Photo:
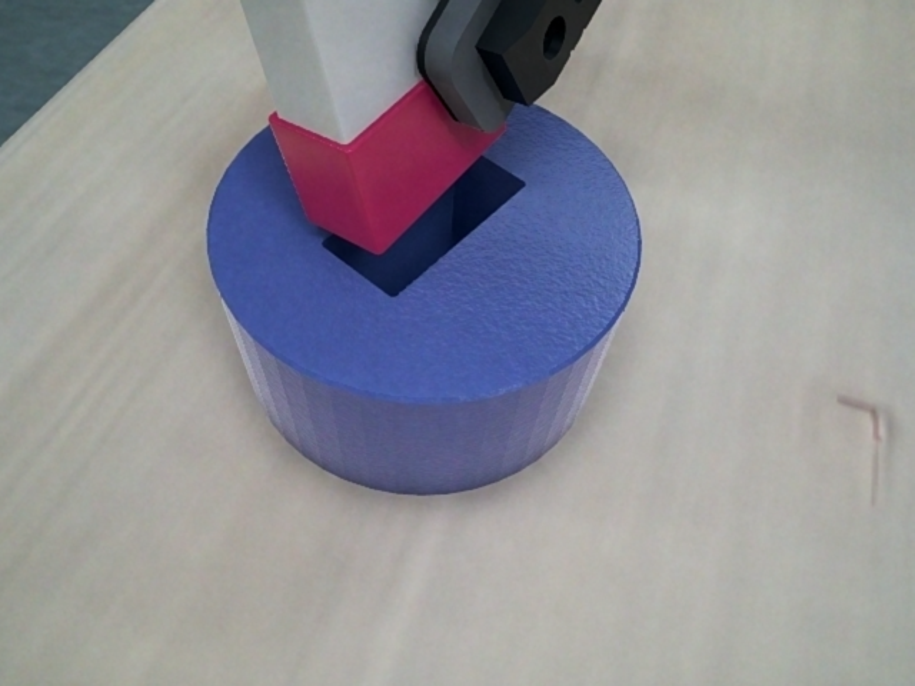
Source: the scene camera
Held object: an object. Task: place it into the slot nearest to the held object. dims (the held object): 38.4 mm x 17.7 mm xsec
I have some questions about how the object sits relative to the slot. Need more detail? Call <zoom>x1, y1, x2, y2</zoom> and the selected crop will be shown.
<zoom>240, 0, 680, 440</zoom>
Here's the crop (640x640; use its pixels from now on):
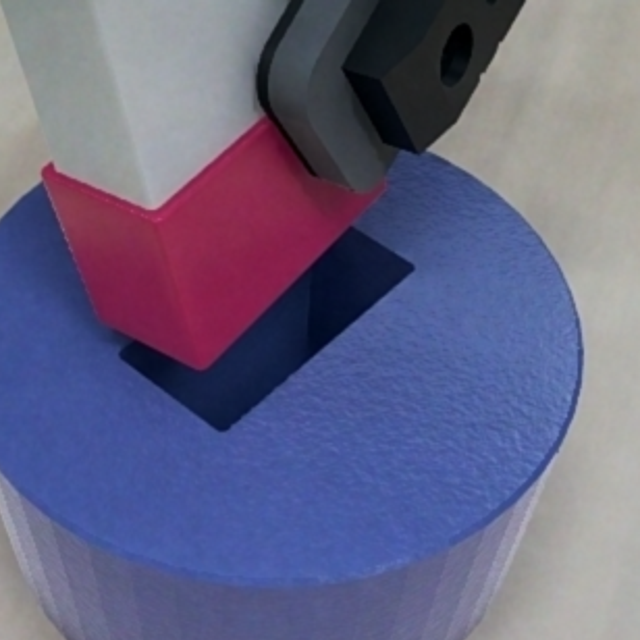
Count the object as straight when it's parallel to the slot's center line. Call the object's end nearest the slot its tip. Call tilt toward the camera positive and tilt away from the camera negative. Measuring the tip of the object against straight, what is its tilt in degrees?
+3.2°
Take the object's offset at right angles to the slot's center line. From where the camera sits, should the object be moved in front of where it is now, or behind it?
in front
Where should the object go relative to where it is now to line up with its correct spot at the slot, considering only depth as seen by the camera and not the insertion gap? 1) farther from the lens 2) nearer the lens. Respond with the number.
2
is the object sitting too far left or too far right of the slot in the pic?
too far left
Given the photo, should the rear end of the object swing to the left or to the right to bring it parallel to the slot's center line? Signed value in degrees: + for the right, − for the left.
10.2
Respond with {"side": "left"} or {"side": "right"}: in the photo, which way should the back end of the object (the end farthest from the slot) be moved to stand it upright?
{"side": "right"}
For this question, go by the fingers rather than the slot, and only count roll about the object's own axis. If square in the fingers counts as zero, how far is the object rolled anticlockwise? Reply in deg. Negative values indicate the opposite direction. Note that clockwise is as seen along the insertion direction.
0.0
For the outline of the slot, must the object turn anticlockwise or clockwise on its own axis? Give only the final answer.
Clockwise
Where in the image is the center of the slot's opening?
(273, 309)
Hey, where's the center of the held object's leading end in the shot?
(247, 252)
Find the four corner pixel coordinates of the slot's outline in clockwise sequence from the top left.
(115, 354), (315, 203), (418, 267), (222, 434)
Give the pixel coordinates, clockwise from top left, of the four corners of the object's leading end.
(95, 320), (284, 149), (389, 187), (203, 374)
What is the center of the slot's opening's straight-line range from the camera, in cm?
14.0 cm
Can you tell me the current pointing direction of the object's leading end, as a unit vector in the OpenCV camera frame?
[0.12, 0.59, 0.80]
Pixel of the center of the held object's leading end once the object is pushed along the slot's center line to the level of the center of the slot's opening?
(247, 294)
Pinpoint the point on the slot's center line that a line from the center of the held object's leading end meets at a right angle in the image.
(274, 267)
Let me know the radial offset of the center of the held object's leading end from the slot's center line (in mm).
4.3
